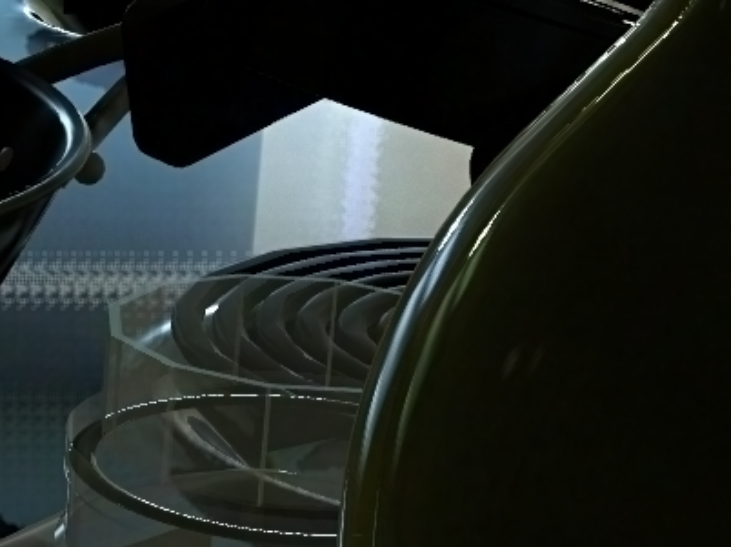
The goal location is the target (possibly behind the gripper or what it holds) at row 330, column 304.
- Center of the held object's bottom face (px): (410, 107)
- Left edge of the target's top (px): (103, 312)
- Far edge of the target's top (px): (312, 276)
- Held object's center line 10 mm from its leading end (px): (435, 29)
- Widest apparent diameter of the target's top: 402 px
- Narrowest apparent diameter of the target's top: 113 px
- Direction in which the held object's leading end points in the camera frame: [-0.31, 0.93, 0.18]
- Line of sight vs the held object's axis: 85.5°
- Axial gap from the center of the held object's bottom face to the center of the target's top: 27 mm
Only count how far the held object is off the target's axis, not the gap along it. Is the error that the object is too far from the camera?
Yes
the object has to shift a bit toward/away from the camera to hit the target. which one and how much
toward, 9 mm
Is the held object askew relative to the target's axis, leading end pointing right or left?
Left
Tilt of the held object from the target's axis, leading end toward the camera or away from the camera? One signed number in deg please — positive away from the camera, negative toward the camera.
-7.5
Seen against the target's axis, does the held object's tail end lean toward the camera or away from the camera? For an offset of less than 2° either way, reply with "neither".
Away
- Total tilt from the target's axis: 14.8°
